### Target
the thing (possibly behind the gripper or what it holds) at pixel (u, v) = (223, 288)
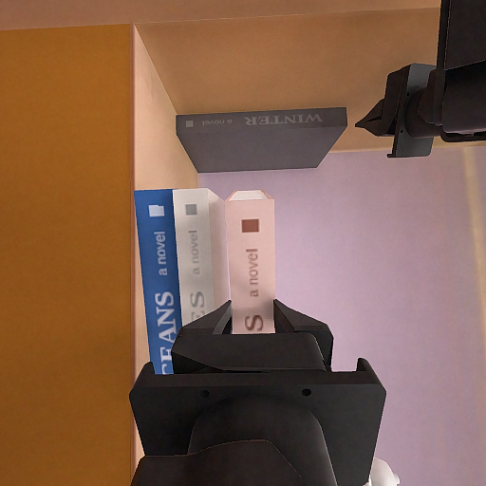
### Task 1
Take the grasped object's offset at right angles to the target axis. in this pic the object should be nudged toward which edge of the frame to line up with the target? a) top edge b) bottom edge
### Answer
a
